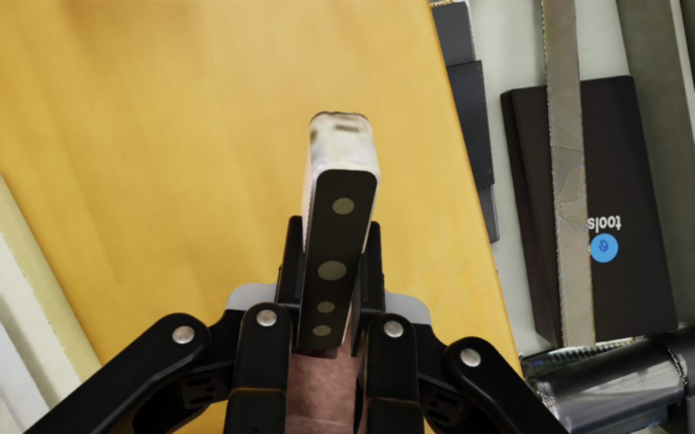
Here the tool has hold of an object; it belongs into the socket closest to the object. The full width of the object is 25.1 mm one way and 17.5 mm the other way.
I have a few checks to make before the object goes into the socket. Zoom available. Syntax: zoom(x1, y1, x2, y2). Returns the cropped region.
zoom(190, 60, 540, 410)
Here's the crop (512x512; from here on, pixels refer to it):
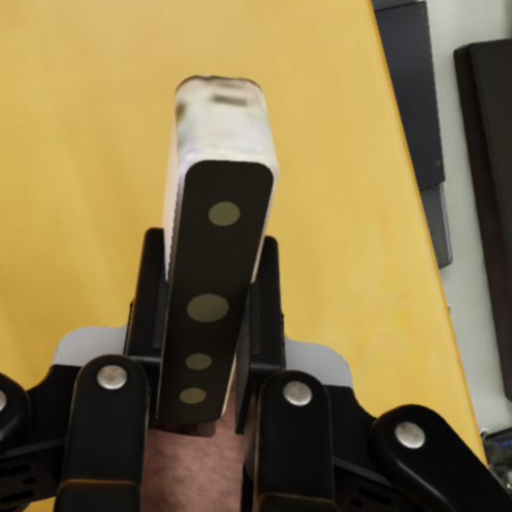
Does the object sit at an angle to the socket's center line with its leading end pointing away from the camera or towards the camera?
away
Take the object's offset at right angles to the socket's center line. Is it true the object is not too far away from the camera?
Yes
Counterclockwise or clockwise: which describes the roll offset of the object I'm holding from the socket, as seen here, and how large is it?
Counterclockwise, 7°.
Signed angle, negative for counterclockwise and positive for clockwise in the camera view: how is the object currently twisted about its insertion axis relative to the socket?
-7°
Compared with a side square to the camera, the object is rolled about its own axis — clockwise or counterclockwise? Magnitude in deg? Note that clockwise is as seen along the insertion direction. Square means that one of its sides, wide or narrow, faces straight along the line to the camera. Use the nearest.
10 deg counterclockwise
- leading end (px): (184, 383)
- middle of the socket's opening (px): (181, 394)
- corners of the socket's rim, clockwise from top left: (151, 353), (217, 364), (215, 440), (141, 428)
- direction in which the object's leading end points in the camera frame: [-0.13, 0.73, 0.67]
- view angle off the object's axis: 36 deg
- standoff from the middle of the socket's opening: 7 mm
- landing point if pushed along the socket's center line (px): (179, 401)
